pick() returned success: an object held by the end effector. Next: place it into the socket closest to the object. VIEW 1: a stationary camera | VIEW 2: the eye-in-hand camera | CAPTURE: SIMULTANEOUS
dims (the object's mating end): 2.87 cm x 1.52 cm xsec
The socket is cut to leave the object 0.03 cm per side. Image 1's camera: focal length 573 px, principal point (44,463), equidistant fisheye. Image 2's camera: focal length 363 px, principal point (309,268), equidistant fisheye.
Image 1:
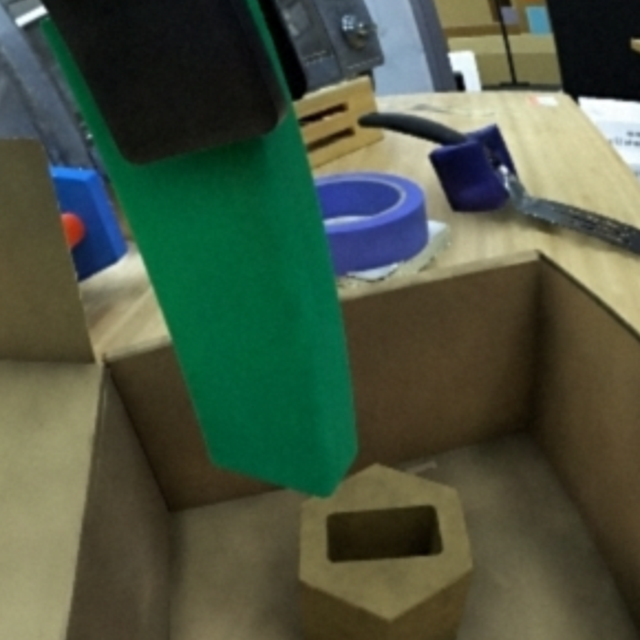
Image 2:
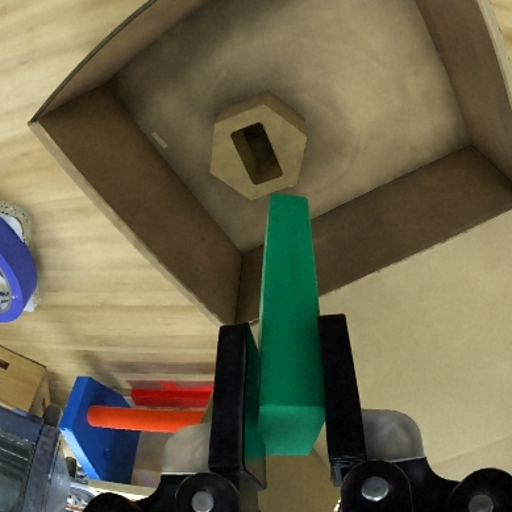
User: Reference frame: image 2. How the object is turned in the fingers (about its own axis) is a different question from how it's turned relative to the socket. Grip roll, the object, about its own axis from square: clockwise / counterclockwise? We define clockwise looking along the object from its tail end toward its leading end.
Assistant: Clockwise
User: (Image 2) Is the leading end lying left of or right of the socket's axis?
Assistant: Right
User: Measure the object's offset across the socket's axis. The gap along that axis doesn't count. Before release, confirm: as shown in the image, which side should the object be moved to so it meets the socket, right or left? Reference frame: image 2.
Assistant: Left
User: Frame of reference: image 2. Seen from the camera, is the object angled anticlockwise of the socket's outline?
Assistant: No
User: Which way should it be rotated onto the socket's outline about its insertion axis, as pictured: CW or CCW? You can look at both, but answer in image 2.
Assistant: CCW
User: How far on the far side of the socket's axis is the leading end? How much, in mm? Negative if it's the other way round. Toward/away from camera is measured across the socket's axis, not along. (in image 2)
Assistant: 16.8
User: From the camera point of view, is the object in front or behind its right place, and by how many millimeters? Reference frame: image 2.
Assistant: Behind, 16.8 mm
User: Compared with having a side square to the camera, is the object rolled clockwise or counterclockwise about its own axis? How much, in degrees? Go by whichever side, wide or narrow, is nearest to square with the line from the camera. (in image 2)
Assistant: Clockwise, 7 degrees
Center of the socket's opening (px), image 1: (383,533)
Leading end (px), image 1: (283,457)
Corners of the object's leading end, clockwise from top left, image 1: (244,420), (360,449), (328,501), (208,464)
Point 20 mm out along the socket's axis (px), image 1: (383,474)
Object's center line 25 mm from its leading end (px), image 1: (261,354)
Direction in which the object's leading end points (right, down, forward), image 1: [0.40, 0.73, 0.56]
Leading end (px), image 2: (285,225)
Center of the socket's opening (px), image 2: (257,154)
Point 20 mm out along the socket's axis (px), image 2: (253,172)
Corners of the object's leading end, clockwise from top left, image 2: (270,192), (309,197), (298,254), (263,250)
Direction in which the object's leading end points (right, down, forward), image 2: [-0.05, -0.64, 0.77]
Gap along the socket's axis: 33.5 mm
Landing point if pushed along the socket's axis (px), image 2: (284,188)
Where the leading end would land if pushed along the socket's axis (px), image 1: (299,557)
